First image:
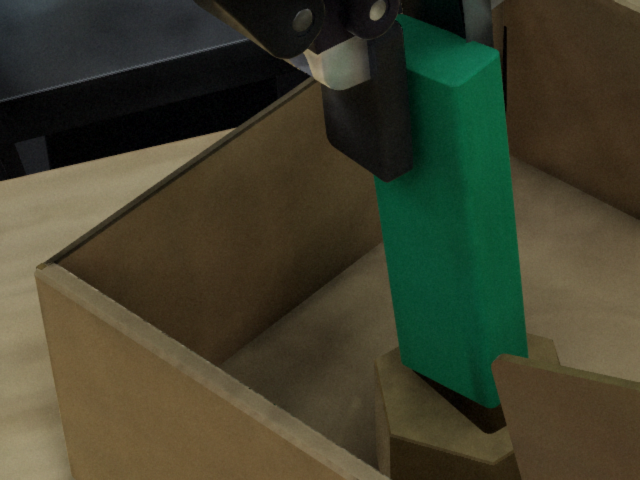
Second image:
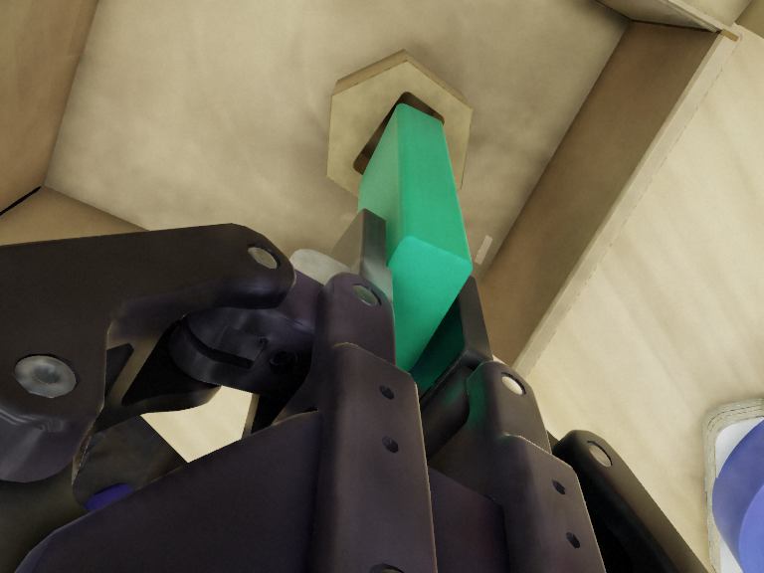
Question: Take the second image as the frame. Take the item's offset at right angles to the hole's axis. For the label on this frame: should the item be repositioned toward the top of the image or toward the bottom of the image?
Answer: Top

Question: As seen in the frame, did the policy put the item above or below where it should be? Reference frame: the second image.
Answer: Below

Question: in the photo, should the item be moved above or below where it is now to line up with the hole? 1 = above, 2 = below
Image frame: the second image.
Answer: 1

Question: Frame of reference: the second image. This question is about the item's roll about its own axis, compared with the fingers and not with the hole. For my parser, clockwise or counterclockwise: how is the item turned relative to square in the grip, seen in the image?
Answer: counterclockwise

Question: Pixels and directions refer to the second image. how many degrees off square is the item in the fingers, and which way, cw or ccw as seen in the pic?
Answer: 10° ccw

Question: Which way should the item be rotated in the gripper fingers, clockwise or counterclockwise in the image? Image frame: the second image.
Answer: Clockwise

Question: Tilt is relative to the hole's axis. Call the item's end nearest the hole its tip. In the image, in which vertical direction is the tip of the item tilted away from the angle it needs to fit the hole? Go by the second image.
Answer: Up

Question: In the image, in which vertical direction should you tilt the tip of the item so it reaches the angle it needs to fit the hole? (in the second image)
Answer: Down

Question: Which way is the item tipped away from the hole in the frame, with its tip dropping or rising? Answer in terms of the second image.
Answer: rising

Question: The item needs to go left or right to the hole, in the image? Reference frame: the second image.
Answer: Left

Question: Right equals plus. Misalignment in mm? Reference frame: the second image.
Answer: 1 mm

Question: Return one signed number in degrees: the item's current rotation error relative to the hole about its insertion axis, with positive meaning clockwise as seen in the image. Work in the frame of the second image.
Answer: -10
